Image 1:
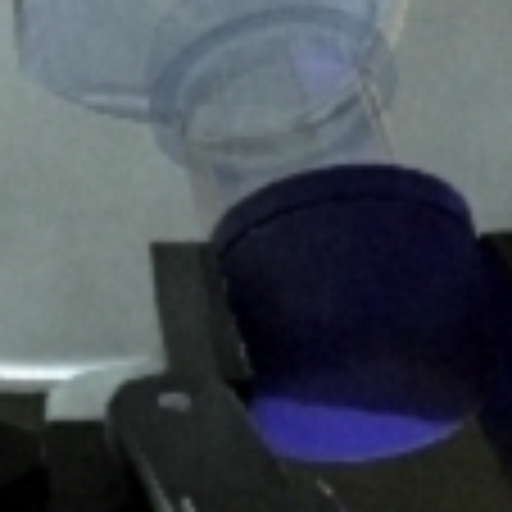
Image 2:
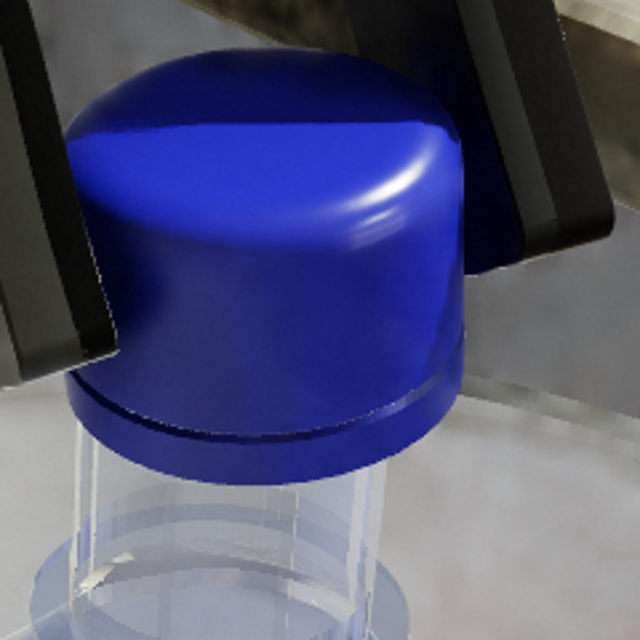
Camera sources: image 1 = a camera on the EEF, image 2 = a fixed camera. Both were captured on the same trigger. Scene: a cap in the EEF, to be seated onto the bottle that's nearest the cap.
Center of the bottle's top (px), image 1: (313, 229)
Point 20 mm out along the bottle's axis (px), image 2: (246, 177)
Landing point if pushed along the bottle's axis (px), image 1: (334, 224)
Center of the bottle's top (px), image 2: (232, 404)
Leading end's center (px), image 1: (340, 242)
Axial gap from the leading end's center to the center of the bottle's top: 0.0027 m
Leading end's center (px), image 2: (261, 367)
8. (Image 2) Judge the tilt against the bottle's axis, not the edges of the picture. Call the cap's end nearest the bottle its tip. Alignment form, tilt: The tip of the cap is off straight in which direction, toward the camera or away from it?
The tip is off straight by 5° away from the camera.
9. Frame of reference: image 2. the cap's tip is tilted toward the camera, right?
no
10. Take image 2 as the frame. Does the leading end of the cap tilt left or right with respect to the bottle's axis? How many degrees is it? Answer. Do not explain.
Right, 5°
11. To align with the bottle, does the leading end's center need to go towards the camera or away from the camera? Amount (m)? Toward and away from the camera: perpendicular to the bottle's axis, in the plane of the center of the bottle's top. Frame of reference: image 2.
Towards, 0.0015 m
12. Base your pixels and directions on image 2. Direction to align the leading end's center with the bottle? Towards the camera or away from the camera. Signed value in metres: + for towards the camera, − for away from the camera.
+0.0015
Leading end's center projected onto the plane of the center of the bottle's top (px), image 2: (259, 396)
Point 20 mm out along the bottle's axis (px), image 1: (355, 375)
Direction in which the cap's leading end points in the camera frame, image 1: [-0.05, -0.83, 0.55]
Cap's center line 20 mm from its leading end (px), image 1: (362, 396)
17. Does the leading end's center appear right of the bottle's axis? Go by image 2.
Yes
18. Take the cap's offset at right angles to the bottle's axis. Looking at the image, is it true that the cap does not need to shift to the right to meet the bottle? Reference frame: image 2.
Yes
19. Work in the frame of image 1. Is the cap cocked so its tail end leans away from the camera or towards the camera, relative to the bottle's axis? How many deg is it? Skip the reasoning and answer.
Away, 1°
